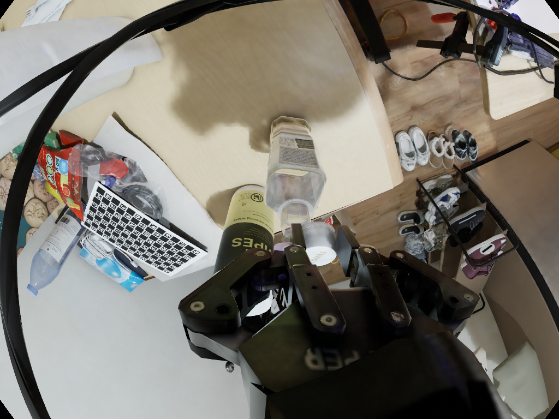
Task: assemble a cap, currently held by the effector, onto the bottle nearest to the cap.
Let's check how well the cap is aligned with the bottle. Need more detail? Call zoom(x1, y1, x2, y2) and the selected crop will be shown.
zoom(260, 170, 370, 280)
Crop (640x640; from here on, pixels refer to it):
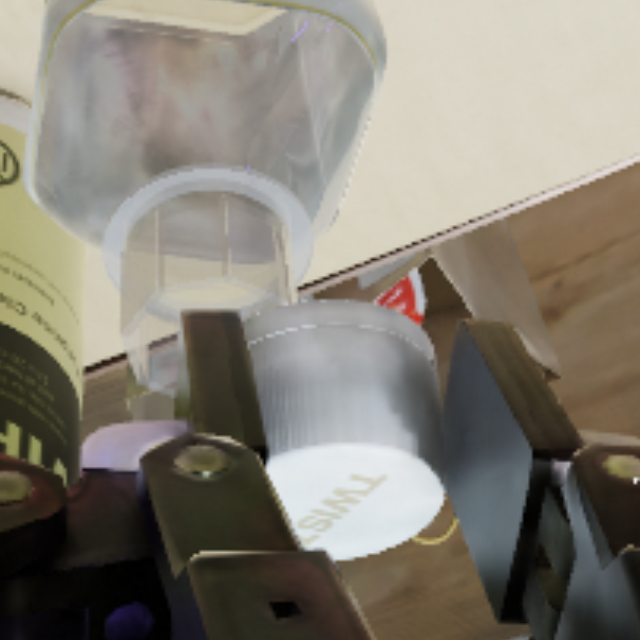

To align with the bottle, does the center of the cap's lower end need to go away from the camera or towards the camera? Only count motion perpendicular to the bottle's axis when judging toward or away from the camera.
away

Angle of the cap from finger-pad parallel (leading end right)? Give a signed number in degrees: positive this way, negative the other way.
-1

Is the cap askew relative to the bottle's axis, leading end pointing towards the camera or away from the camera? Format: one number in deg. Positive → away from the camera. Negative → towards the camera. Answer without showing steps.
-7

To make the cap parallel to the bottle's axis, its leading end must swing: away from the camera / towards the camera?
away

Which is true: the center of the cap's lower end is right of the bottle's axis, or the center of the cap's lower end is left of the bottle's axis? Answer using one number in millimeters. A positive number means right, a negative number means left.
14.3

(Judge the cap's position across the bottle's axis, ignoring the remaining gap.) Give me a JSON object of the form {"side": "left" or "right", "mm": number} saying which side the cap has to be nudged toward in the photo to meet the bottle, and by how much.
{"side": "left", "mm": 14.3}
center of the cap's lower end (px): (318, 372)
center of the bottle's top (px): (213, 343)
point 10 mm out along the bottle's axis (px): (216, 394)
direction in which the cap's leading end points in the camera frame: [0.00, -0.73, 0.68]
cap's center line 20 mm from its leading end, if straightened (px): (332, 486)
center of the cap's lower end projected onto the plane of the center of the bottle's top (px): (311, 320)
